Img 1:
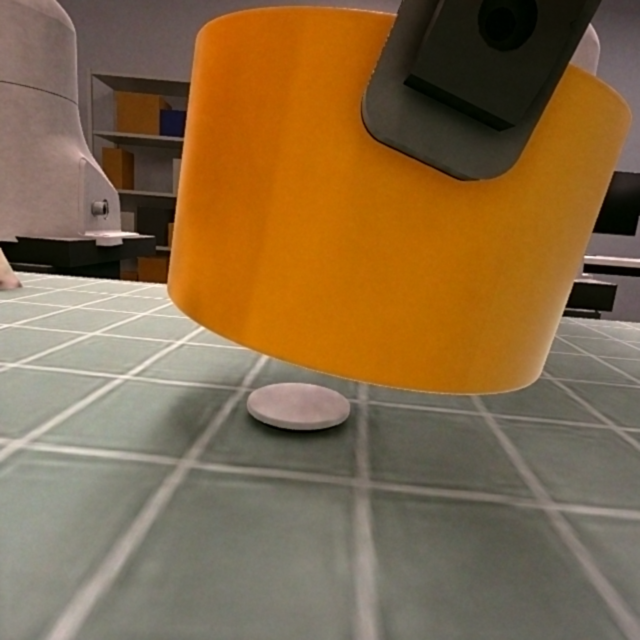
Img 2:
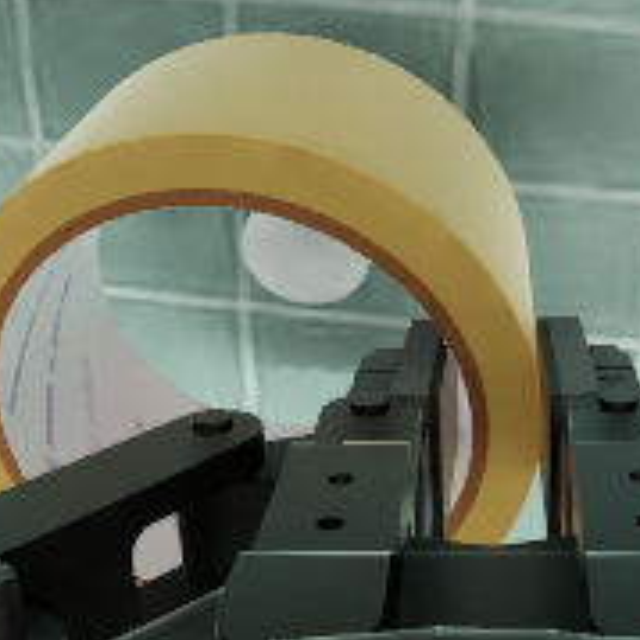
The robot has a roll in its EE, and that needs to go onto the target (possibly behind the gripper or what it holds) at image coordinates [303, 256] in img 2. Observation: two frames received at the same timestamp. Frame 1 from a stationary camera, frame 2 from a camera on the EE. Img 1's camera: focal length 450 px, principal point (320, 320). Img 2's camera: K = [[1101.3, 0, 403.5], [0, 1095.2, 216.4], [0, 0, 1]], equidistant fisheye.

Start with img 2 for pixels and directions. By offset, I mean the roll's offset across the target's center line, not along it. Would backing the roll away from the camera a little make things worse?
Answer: No
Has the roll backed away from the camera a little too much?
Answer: No
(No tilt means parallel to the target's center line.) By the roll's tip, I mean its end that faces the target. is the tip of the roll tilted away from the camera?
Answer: yes
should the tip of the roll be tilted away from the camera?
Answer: no
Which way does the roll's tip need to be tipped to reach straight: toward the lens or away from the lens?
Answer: Toward the lens, by 8°.
